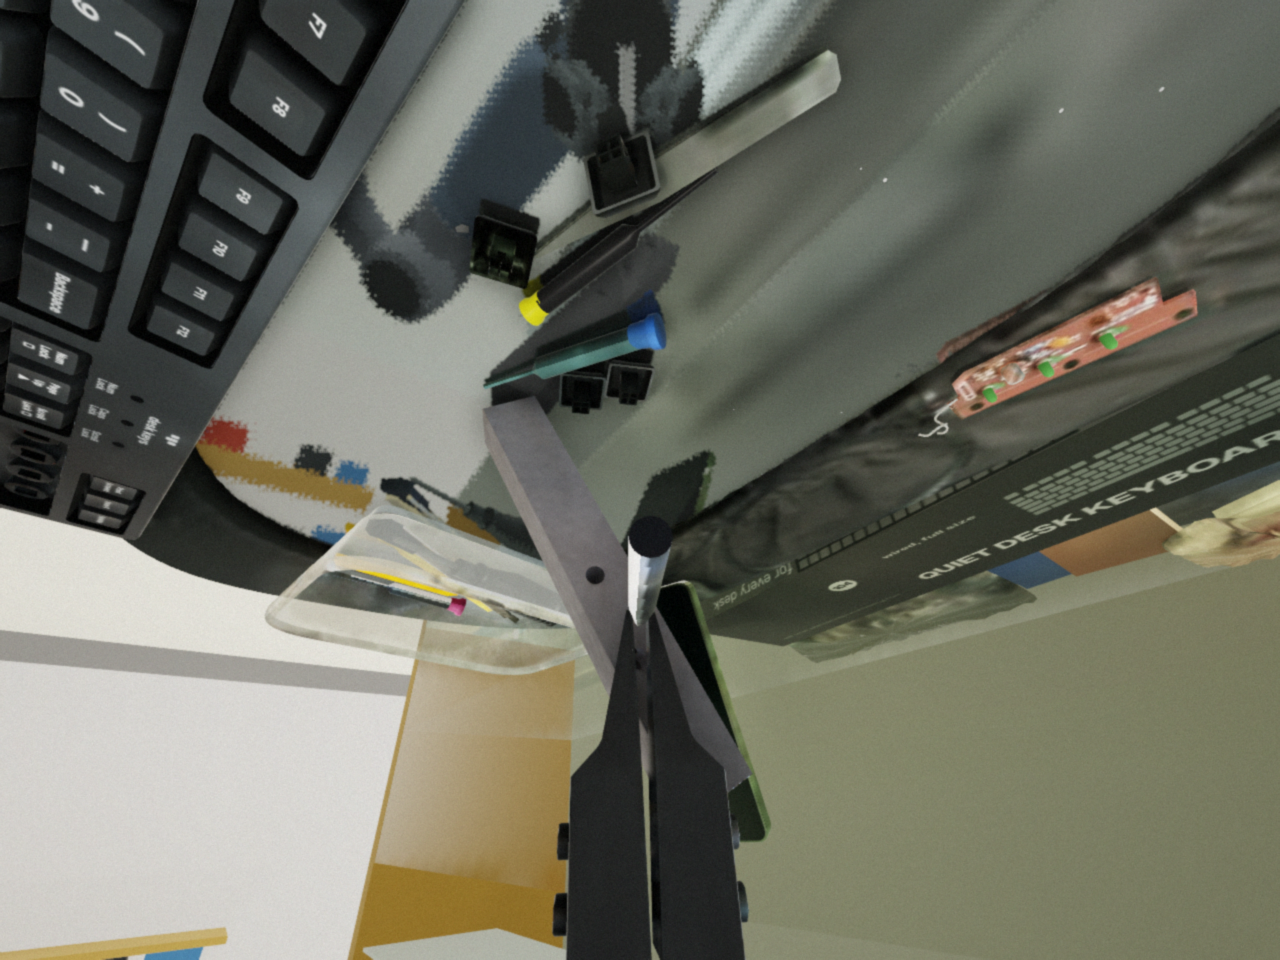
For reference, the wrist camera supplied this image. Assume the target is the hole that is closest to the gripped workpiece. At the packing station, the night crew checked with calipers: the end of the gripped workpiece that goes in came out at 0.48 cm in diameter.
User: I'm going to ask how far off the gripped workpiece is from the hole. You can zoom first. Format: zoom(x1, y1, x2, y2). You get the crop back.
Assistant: zoom(540, 520, 720, 700)
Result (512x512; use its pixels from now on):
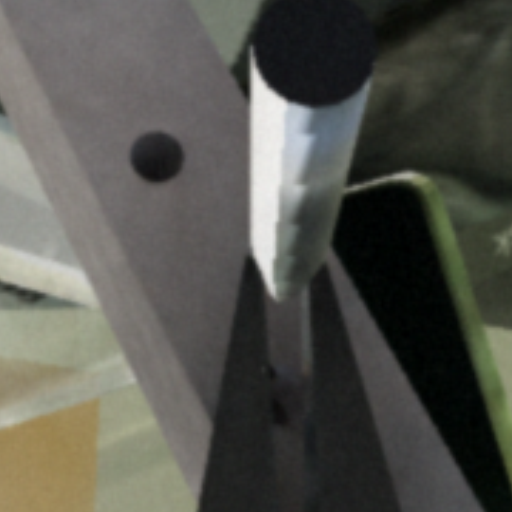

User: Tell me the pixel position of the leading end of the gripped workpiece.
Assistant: (285, 285)

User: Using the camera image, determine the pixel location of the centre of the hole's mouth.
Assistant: (284, 394)

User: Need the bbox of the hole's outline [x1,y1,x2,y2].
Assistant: [255, 364, 313, 425]

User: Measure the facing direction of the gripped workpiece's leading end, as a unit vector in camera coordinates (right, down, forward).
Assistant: [-0.02, 0.44, 0.90]

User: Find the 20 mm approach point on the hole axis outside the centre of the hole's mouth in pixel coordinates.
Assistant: (329, 335)

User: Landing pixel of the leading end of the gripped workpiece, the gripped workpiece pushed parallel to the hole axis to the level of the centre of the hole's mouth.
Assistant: (235, 367)

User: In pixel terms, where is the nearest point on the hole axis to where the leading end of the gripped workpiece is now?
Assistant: (342, 317)

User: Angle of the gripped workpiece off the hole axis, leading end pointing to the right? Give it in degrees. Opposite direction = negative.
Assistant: +10

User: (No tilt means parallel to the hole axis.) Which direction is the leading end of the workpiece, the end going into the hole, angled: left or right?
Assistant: right

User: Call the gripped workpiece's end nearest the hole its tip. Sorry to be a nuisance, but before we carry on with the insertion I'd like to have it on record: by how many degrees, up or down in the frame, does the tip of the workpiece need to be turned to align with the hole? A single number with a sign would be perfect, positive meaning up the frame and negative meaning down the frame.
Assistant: -9°

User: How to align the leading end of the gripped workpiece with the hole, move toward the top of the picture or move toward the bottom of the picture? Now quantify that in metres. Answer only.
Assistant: 0.0025 m down

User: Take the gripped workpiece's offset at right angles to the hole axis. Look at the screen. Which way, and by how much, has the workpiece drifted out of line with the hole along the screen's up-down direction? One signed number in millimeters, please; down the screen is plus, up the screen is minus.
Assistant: -2.5 mm

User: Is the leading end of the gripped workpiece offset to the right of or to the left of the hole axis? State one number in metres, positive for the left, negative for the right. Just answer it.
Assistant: +0.0051
